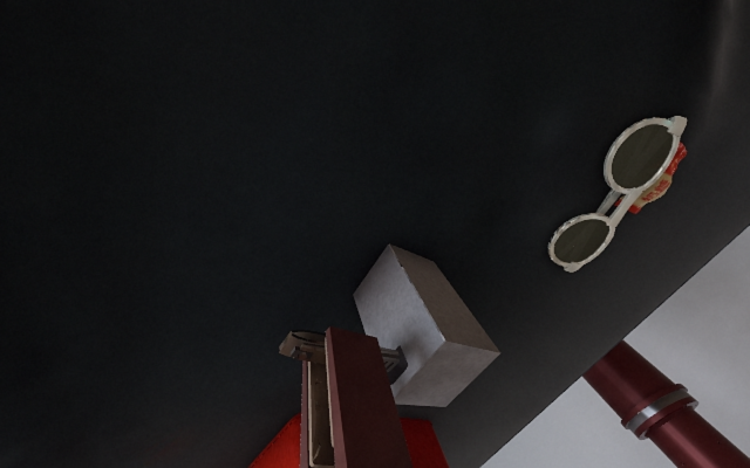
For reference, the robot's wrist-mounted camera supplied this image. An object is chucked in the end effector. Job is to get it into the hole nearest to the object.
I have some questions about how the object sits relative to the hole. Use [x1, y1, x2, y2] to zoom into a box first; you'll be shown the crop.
[340, 300, 460, 420]
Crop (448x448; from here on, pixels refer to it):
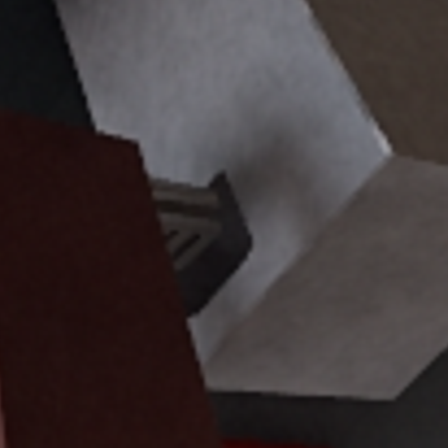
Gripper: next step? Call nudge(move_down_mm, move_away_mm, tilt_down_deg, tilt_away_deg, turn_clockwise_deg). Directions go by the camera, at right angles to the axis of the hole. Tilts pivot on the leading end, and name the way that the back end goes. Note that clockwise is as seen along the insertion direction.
nudge(1.6, 1.6, 0, 0, -6)
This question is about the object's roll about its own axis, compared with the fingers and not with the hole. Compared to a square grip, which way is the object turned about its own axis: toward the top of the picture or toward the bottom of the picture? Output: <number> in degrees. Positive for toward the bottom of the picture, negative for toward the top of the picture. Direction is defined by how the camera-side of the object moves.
0
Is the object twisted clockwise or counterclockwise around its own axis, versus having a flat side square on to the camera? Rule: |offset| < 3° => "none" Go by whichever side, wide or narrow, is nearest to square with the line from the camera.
Counterclockwise
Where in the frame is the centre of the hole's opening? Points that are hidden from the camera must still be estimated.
x=206, y=244
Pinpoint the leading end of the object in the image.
x=200, y=230
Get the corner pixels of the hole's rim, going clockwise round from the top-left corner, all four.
x=222, y=167, x=256, y=248, x=189, y=324, x=160, y=241
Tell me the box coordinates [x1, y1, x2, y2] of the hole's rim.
[160, 167, 256, 324]
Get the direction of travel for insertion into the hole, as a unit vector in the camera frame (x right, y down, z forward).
[0.80, 0.33, 0.50]
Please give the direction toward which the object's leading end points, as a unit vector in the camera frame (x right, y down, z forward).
[0.80, 0.33, 0.50]
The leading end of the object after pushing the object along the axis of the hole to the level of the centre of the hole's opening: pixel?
x=215, y=232
